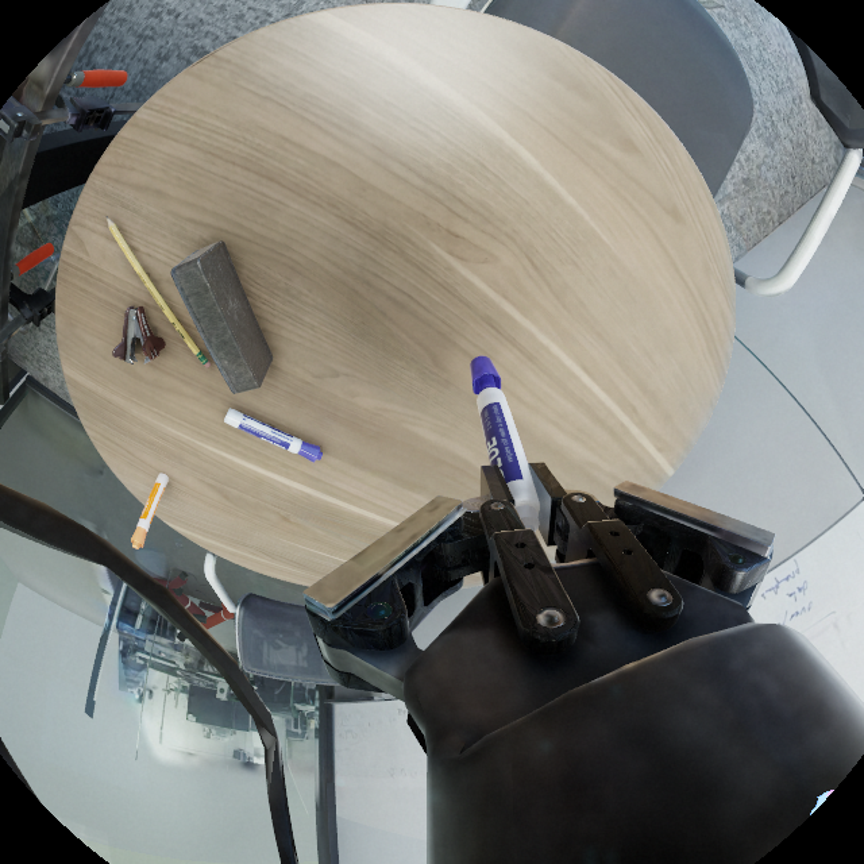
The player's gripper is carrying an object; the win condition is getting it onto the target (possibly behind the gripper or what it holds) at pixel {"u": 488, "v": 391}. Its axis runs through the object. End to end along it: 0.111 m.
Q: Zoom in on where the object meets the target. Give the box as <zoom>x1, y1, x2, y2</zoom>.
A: <zoom>420, 350, 560, 490</zoom>
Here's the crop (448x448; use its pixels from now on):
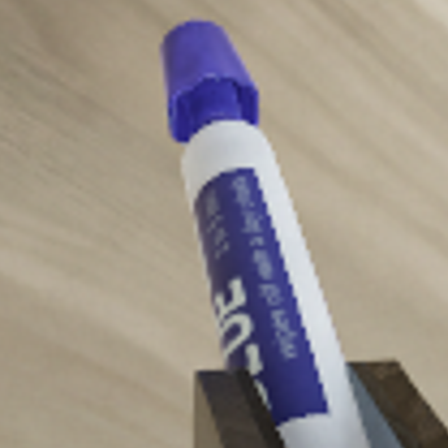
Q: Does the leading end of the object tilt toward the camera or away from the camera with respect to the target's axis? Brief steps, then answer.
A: If it were straight, the object would be seen about 41° from end-on
It's seen about 32° from end-on
Its rear end leans 41 - 32 = 9° toward the camera, so its leading end points away from the camera
=> away
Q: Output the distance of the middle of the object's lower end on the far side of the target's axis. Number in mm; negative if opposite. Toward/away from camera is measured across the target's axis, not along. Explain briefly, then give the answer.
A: Leading end at (226, 159), target at (219, 132)
Gap along the axis ≈ 7.8 mm
Pushed straight on, it lands at (219, 133)
Its miss has a component of 1.2 px away from the camera
Scale that way ≈ 3.96 px/mm
Offset = 1.2 / 3.96 = 0.3 mm
=> 0.3
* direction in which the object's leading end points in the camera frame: [-0.01, -0.58, 0.81]
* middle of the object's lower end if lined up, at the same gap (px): (227, 157)
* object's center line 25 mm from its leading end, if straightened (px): (252, 251)
